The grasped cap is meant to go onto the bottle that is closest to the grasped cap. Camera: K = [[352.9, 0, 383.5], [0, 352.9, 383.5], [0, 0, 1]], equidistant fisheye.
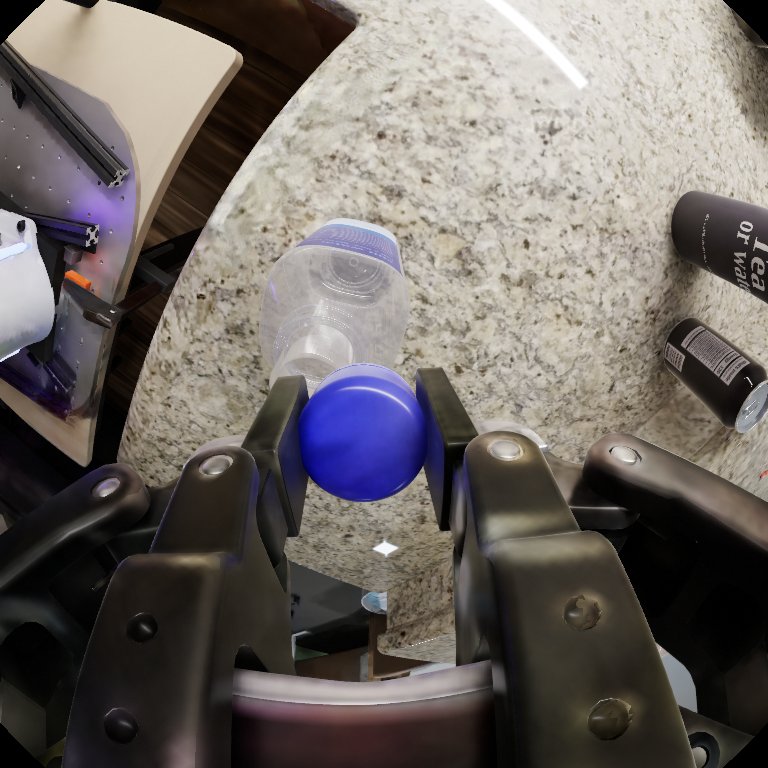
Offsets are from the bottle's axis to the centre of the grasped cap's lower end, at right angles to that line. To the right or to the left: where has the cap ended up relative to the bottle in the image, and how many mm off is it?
To the right, 17 mm

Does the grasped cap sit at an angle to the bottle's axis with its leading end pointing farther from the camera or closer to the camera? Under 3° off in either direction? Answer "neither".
Farther

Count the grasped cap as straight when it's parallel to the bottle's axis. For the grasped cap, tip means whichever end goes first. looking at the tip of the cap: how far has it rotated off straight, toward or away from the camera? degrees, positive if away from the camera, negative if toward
+22°

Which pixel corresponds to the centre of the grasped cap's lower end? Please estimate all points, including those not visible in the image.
(363, 417)

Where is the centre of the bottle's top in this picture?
(309, 389)

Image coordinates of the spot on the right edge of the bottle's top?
(350, 397)

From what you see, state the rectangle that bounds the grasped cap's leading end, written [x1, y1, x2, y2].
[309, 362, 419, 468]

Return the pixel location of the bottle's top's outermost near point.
(314, 353)

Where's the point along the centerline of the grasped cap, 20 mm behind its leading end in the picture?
(362, 441)

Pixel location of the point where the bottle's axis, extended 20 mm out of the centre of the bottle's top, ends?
(295, 432)

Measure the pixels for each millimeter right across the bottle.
3.3

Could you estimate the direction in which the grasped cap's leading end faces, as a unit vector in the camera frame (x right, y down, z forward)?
[-0.04, -0.18, 0.98]

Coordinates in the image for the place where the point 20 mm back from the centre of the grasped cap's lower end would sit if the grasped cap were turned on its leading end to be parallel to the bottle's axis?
(359, 470)

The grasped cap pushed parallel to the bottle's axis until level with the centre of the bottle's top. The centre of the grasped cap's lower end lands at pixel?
(365, 396)
